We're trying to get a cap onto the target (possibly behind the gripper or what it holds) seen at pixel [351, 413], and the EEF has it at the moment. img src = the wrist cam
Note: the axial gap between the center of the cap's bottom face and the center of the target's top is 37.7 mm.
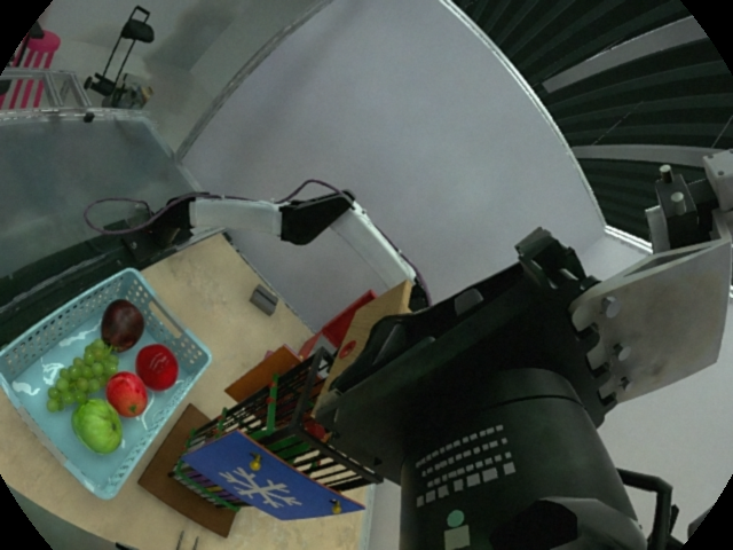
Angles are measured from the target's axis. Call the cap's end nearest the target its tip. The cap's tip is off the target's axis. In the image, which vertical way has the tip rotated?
Up

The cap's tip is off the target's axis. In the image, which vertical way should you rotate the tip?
Down

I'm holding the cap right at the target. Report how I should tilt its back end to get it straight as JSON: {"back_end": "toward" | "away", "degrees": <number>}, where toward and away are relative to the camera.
{"back_end": "away", "degrees": 10}

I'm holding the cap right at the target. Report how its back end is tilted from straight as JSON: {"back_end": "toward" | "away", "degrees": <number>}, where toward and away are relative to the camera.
{"back_end": "toward", "degrees": 10}

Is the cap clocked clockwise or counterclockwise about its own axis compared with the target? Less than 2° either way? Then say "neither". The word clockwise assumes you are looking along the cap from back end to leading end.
neither

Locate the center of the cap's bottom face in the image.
(385, 395)

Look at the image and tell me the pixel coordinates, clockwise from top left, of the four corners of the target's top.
(322, 345), (387, 402), (384, 483), (293, 427)

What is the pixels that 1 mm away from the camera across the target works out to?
0.7

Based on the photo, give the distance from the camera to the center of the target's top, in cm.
25.5 cm

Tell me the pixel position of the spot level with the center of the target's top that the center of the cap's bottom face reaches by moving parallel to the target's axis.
(350, 412)
